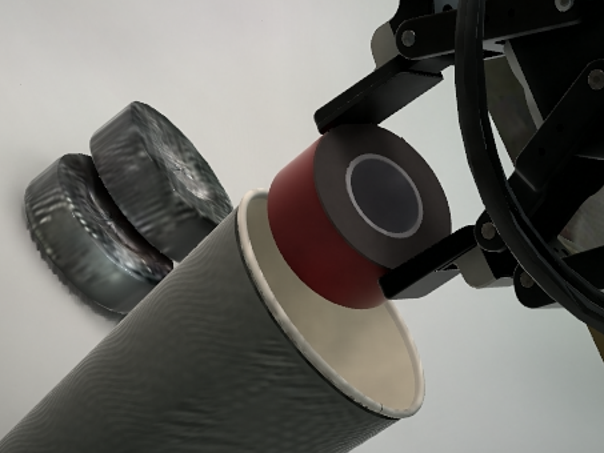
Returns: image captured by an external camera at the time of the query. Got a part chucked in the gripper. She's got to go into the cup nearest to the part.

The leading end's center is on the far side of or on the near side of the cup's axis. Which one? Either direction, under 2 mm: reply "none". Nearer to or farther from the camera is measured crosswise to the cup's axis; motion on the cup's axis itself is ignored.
near side
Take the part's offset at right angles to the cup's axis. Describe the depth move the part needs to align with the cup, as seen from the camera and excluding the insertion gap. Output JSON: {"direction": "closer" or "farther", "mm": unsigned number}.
{"direction": "farther", "mm": 7.4}
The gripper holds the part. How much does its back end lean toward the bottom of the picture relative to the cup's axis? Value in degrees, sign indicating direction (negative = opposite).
+1
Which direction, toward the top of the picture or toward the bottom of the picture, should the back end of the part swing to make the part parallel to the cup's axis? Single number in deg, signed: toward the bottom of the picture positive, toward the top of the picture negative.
-1
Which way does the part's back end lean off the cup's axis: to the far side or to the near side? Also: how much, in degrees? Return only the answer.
near side, 23°
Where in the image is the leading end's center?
(336, 233)
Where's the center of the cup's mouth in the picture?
(333, 301)
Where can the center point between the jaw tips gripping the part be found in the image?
(356, 211)
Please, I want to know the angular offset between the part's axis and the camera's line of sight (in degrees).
48°
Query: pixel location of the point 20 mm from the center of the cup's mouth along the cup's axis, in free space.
(380, 264)
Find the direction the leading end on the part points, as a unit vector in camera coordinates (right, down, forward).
[-0.57, 0.48, 0.66]
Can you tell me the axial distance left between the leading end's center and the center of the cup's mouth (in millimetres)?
17.7 mm
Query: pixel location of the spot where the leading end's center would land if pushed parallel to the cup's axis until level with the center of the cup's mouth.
(294, 266)
